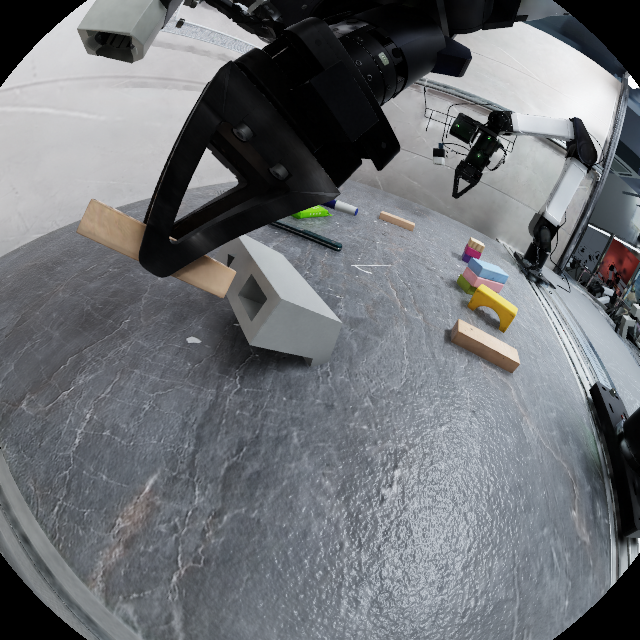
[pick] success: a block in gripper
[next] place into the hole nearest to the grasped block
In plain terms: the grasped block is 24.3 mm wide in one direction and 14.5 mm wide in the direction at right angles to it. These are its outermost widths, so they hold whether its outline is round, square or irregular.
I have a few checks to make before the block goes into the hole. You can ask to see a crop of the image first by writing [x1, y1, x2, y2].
[60, 130, 340, 410]
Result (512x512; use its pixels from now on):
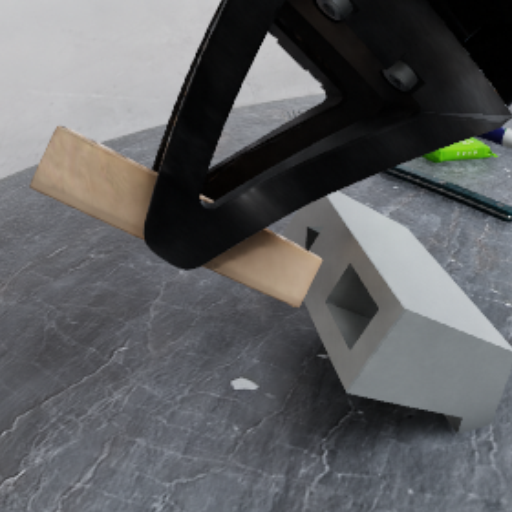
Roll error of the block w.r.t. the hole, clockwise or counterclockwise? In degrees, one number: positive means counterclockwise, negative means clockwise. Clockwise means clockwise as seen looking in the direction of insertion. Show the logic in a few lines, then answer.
Across its leading end, its midline runs from (285, 296) to (308, 250)
Matched to the hole, that would run from (283, 293) to (310, 253)
So it's rolled about 17° counterclockwise
Answer: 17
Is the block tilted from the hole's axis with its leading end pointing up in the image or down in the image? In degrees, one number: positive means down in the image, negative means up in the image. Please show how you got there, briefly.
Leading end at (296, 273)
50 mm back along its center line: (135, 196)
If it were straight, that would be at (130, 209)
The difference has a component of 14.7 px up in the image
At about 4.22 px/mm, that's 14.7 / 4.22 = 3.5 mm
Its tail end leans asin(3.5 / 50) = 4° that way, so its leading end points down in the image
Answer: 4
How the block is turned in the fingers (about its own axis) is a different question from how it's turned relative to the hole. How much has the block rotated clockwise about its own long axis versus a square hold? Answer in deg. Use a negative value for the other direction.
-8
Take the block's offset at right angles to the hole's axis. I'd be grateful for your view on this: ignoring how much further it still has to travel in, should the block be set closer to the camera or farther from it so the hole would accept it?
closer
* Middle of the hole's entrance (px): (349, 304)
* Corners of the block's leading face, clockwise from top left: (294, 242), (324, 259), (299, 309), (272, 285)
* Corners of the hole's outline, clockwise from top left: (350, 262), (379, 308), (350, 351), (324, 301)
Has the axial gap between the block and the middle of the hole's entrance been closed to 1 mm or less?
No
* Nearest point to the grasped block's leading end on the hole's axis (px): (300, 286)
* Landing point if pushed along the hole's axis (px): (344, 292)
